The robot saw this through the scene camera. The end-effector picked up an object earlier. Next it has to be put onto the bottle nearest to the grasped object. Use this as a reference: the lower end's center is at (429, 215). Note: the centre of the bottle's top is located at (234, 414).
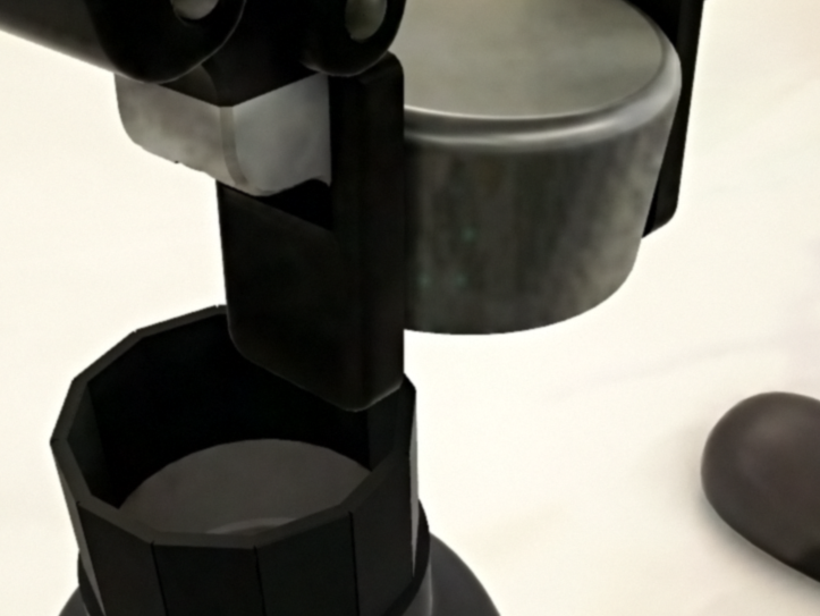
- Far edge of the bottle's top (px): (233, 301)
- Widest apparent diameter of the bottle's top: 367 px
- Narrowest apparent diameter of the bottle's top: 243 px
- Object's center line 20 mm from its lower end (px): (453, 57)
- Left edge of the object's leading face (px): (220, 204)
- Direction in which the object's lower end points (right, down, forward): [-0.08, 0.75, 0.65]
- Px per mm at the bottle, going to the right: 8.4
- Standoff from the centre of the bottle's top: 14.4 mm
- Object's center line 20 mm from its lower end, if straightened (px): (426, 63)
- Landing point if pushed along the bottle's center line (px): (430, 310)

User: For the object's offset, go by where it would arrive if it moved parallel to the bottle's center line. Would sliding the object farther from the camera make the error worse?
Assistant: Yes

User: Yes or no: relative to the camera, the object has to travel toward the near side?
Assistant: Yes

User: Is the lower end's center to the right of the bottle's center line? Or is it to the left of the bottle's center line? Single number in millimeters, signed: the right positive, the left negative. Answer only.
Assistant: 25.3

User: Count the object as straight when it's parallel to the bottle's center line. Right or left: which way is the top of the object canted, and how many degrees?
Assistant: Right, 9 degrees

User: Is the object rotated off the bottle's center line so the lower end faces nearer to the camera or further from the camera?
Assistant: Nearer

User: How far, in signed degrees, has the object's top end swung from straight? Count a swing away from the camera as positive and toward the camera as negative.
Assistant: +4°
